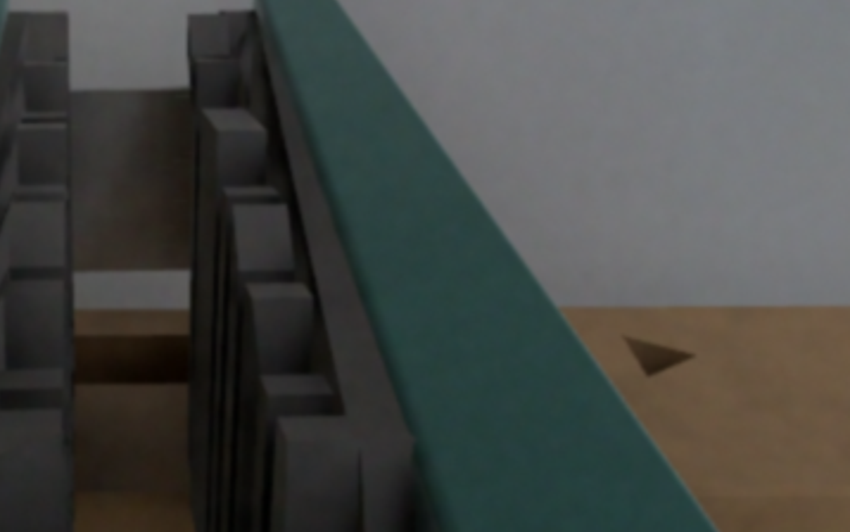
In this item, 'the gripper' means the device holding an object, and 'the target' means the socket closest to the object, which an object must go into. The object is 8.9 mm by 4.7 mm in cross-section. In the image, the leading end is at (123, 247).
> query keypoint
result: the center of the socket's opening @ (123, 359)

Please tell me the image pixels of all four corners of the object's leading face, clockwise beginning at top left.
(54, 226), (189, 224), (195, 269), (54, 272)
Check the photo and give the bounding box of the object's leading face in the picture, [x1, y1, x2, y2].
[54, 224, 195, 272]
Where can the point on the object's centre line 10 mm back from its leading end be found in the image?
(123, 118)
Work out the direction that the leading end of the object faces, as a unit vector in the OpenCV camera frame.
[0.00, 0.79, 0.61]
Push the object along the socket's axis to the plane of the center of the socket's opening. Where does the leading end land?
(122, 339)
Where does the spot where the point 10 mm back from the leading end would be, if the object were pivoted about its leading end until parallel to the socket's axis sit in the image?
(125, 105)
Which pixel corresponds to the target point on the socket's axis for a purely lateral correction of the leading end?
(125, 265)
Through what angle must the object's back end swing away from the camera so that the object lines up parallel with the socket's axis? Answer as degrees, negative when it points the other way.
9.1
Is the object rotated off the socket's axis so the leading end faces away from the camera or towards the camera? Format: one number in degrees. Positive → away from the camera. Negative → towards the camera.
9.1
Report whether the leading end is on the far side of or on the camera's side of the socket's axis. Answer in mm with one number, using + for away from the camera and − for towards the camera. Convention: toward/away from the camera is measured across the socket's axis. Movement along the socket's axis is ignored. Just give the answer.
2
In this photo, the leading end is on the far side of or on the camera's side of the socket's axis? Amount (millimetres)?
Far side, 2 mm
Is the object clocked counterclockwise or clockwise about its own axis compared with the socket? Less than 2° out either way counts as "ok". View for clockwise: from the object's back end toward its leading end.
ok
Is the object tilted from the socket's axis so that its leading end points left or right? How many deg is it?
Right, 0.5°
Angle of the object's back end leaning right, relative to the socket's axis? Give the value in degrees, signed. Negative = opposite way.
-0.5
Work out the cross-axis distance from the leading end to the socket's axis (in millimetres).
2 mm
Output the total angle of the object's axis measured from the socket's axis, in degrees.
9.1°
